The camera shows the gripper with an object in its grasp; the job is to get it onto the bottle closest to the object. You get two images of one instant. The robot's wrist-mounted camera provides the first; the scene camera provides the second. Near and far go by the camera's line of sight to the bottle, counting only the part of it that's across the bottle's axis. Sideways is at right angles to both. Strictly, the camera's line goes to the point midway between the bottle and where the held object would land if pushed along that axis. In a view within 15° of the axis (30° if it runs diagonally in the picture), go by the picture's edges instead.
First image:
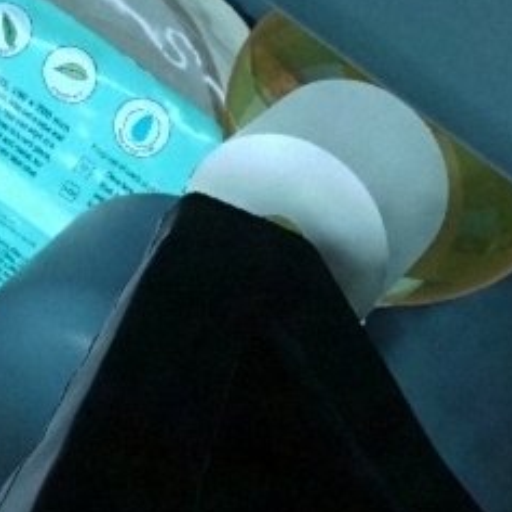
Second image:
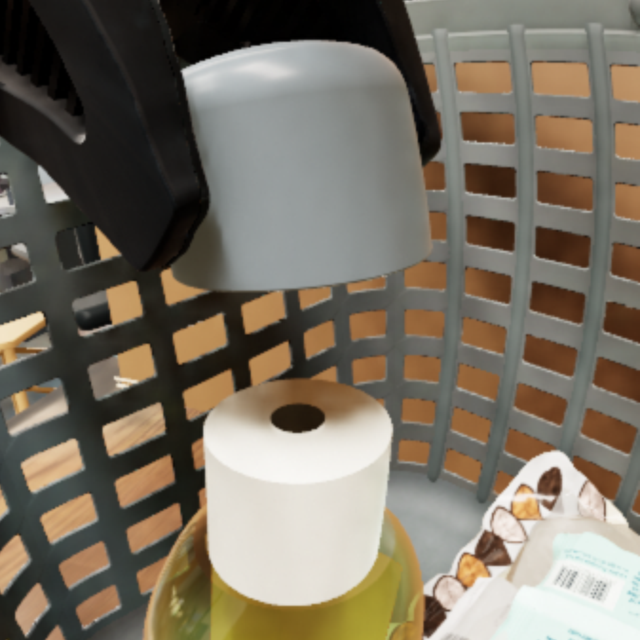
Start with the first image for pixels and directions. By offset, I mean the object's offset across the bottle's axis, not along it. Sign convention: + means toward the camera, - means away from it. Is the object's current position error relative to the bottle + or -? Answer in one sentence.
The error is -.
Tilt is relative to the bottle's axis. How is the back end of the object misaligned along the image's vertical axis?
Tilted down
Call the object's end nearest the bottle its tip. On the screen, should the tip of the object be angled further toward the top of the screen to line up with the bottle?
No
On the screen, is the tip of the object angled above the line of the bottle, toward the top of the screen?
Yes
